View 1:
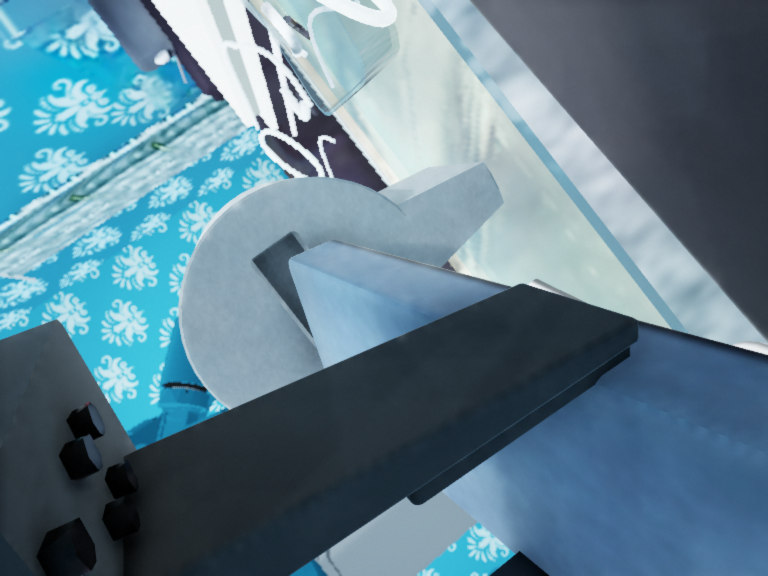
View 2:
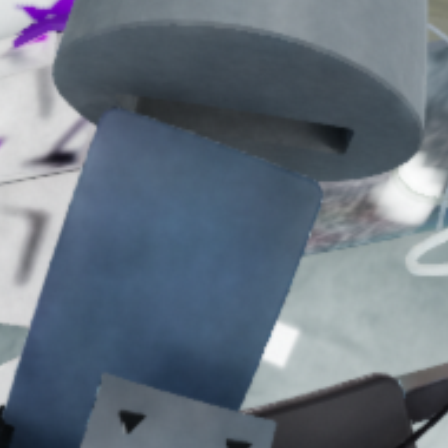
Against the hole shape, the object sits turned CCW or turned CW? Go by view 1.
CW
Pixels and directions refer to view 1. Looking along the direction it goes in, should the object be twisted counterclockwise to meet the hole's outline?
Yes.
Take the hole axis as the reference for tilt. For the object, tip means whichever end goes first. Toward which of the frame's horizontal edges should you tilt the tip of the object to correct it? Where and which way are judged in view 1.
Toward the bottom edge
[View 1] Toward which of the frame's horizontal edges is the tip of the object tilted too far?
Toward the top edge
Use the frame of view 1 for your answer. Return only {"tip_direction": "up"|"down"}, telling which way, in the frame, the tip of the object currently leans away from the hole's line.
{"tip_direction": "up"}
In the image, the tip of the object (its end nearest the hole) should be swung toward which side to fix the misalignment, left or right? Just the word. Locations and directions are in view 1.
right
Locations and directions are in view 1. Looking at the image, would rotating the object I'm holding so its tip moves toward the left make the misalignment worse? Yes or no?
Yes
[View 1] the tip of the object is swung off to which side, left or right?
left
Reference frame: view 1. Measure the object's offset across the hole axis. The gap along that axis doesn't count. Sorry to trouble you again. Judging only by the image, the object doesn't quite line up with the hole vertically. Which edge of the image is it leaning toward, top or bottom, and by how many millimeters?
Bottom, 2.9 mm
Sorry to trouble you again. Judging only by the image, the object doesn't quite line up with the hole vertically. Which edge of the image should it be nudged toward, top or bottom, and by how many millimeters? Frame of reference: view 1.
Top, 2.9 mm
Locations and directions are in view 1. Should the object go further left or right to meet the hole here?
left
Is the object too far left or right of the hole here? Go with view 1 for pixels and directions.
right
